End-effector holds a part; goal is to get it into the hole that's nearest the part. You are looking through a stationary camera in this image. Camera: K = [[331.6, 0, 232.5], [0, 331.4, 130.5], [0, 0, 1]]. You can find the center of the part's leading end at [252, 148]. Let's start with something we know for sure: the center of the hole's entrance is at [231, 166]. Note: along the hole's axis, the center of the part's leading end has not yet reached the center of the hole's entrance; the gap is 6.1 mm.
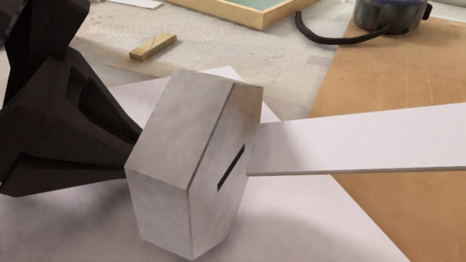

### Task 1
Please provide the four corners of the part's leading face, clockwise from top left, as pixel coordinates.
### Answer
[257, 123], [259, 127], [247, 176], [245, 172]
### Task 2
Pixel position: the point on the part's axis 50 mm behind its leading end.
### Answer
[399, 139]
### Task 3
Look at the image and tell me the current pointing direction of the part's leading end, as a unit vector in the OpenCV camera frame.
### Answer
[-0.89, 0.09, 0.45]
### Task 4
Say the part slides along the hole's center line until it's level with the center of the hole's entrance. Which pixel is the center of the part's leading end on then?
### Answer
[238, 144]
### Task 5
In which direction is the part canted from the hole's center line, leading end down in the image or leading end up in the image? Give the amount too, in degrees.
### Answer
Down, 19°
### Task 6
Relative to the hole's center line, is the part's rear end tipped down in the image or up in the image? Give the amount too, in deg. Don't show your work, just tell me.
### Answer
Up, 19°
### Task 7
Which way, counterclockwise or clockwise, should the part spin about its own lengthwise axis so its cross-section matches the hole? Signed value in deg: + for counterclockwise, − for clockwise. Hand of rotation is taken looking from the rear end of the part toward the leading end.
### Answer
-15
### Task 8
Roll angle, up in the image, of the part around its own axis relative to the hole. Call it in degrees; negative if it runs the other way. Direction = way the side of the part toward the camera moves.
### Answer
-15
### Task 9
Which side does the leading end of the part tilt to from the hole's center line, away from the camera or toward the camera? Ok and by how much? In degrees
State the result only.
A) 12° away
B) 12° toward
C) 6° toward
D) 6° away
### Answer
A
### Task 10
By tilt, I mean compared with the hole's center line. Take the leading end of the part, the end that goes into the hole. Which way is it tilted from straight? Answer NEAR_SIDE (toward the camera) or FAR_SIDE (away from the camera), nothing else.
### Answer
FAR_SIDE
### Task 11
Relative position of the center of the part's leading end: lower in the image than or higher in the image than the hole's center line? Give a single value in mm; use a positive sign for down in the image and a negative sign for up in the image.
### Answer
-8.8
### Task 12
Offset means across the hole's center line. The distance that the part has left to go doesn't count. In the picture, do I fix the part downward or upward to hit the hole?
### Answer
Fix it downward in the picture.
